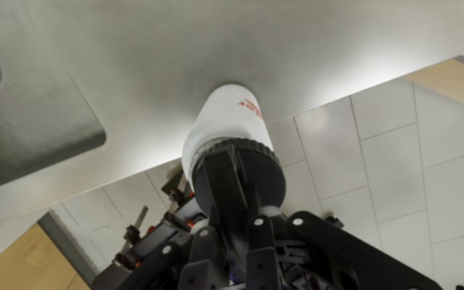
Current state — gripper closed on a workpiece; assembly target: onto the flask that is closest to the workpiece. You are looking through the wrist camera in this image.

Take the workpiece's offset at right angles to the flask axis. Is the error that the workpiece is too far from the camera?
No
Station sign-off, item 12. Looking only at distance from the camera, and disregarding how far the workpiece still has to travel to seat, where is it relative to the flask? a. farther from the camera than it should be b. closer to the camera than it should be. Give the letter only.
b
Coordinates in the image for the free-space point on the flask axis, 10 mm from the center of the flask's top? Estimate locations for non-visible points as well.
[225, 186]
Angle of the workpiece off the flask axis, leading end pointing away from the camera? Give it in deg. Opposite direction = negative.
0
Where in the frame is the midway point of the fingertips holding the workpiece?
[238, 198]
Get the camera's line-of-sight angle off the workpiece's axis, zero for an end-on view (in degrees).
30°
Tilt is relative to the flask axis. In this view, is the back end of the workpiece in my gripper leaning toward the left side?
Yes
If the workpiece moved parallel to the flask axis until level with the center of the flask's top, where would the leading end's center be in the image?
[239, 175]
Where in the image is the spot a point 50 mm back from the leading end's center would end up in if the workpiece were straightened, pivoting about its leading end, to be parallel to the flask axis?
[240, 216]
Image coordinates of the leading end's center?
[239, 176]
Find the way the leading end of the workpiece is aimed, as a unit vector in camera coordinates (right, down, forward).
[0.05, -0.38, 0.92]
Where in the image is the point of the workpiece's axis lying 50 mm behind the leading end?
[237, 216]
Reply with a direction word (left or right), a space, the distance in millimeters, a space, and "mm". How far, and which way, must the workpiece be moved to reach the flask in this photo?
left 10.9 mm
